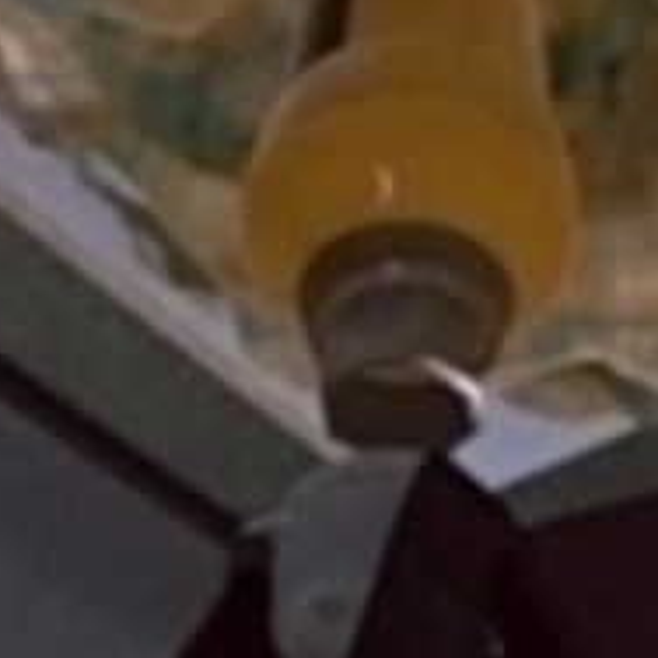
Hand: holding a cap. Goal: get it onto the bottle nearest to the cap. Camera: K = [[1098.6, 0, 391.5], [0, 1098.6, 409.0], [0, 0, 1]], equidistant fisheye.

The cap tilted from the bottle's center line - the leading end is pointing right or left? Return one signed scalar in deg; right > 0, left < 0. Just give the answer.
-0.6

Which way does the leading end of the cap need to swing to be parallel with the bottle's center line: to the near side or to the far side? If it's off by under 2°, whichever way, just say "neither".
near side
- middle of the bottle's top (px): (400, 414)
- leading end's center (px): (392, 531)
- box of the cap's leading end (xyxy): [280, 448, 505, 603]
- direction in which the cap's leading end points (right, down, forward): [0.03, -0.65, 0.76]
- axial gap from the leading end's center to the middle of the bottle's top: 21.1 mm
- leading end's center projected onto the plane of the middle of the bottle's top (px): (398, 415)
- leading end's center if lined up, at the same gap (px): (395, 530)
